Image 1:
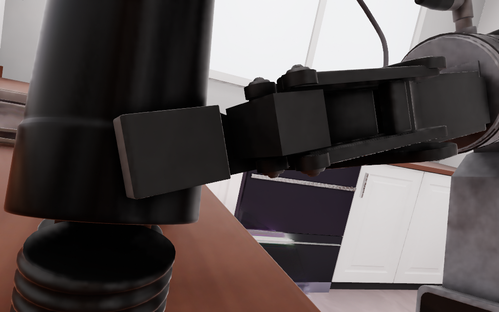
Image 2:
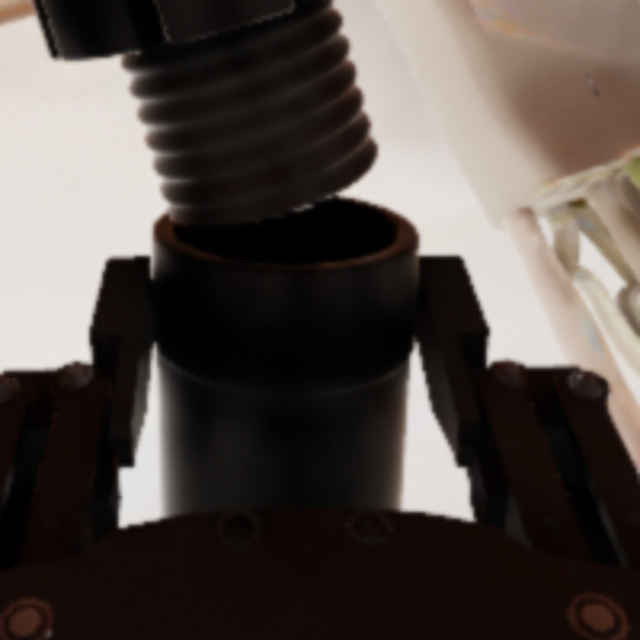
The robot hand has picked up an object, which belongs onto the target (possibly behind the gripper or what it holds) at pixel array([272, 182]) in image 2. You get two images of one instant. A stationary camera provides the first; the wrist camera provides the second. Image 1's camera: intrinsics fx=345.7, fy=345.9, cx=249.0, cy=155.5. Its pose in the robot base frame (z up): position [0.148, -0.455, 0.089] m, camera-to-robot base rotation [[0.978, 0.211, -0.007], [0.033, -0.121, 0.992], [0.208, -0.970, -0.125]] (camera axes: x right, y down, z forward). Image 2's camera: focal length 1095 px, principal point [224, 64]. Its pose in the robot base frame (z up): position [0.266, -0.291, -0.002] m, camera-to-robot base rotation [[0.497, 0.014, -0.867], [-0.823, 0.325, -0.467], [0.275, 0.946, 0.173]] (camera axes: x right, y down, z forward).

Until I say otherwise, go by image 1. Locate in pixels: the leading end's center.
[109, 216]

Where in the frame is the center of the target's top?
[104, 244]

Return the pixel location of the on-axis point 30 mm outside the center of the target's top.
[124, 126]

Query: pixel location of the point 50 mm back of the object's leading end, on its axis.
[135, 24]

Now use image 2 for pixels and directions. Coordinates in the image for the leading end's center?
[284, 225]

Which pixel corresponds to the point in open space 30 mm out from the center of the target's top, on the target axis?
[320, 349]

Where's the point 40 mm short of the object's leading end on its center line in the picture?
[281, 454]

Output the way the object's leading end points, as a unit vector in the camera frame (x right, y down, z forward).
[0.01, -0.99, -0.16]

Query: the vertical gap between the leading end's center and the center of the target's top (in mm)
8 mm

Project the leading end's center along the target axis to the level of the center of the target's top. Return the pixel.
[272, 182]

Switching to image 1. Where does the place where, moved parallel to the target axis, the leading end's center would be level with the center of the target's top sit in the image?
[105, 245]

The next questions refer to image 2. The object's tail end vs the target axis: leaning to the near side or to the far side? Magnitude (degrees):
0°
